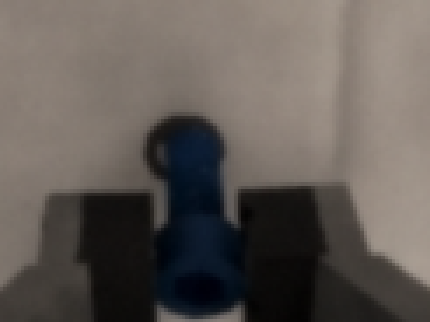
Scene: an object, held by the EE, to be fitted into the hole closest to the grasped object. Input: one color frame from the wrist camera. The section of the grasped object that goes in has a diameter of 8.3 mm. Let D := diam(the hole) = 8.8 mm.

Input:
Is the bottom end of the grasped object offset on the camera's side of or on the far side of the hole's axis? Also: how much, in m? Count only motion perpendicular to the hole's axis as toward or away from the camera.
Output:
Camera's side, 0.0035 m

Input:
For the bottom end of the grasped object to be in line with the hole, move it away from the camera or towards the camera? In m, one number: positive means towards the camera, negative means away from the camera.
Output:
-0.0035

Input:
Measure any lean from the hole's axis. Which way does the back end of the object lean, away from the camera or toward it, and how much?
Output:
Away from the camera, 13 degrees.

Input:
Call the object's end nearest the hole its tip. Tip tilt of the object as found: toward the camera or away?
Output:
As found, the tip is tilted 13° toward the camera.

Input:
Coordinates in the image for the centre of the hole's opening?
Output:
(184, 150)

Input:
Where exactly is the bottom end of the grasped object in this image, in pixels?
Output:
(191, 145)

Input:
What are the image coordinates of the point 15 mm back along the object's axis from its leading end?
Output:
(195, 215)

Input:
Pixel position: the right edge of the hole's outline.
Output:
(211, 143)

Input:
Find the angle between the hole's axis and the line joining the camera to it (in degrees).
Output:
28 degrees

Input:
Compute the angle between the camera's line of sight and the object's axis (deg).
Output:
41 degrees

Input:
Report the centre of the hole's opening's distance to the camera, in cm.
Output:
15.4 cm

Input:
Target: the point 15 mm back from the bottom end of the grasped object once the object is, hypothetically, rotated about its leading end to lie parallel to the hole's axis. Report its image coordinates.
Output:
(203, 193)

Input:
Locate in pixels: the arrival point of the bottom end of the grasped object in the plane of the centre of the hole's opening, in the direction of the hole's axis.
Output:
(187, 129)
